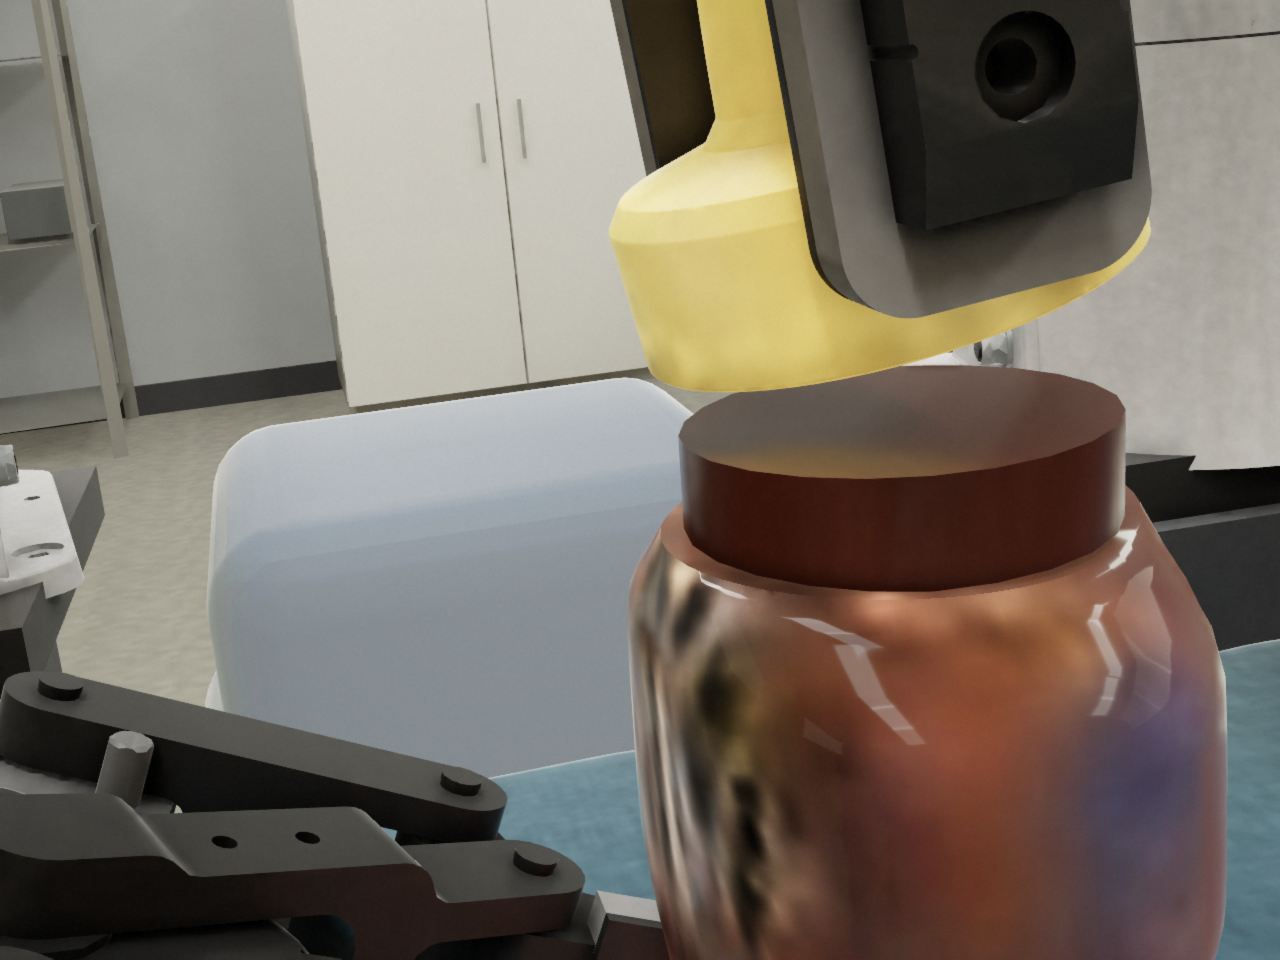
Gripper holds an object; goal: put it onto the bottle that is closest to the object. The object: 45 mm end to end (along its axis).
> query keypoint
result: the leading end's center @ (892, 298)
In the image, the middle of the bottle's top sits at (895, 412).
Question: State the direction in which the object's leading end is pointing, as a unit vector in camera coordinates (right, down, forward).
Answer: [0.32, 0.90, 0.31]
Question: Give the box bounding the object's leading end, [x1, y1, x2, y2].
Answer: [653, 207, 1152, 404]
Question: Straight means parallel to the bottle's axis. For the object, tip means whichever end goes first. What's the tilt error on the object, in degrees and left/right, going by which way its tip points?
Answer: 13° right
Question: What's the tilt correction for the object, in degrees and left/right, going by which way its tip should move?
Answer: 13° left
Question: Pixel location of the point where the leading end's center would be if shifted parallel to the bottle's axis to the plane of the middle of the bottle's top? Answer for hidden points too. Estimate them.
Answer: (897, 411)
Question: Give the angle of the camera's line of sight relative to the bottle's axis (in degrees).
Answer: 76
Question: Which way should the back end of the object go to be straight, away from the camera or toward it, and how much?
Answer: Away from the camera, 5 degrees.
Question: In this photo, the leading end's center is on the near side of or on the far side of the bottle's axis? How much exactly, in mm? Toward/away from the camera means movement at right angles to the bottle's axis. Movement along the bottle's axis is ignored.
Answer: 0.4 mm to the far side
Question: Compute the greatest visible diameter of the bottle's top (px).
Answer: 443
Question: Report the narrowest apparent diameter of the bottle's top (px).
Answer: 105
